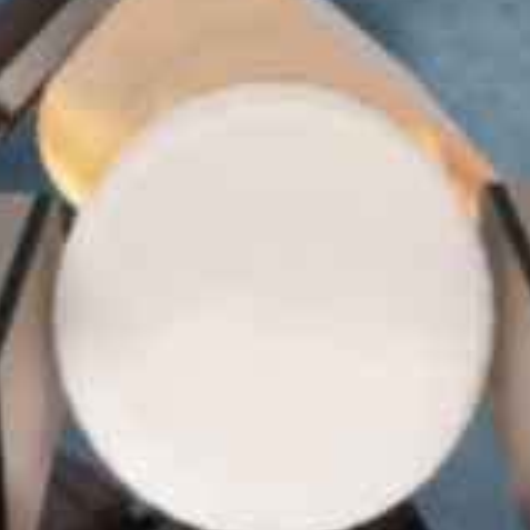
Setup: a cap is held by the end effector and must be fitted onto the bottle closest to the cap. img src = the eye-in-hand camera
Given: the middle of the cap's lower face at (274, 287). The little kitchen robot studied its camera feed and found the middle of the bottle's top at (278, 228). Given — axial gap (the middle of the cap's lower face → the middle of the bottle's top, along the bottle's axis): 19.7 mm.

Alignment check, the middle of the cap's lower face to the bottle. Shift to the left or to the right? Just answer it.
right
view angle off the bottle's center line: 11 degrees
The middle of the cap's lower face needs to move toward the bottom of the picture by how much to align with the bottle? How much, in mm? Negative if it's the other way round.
-2.0
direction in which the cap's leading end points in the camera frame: [-0.04, -0.02, 1.00]
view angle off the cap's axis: 12 degrees
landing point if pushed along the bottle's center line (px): (272, 246)
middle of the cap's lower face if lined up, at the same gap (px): (280, 267)
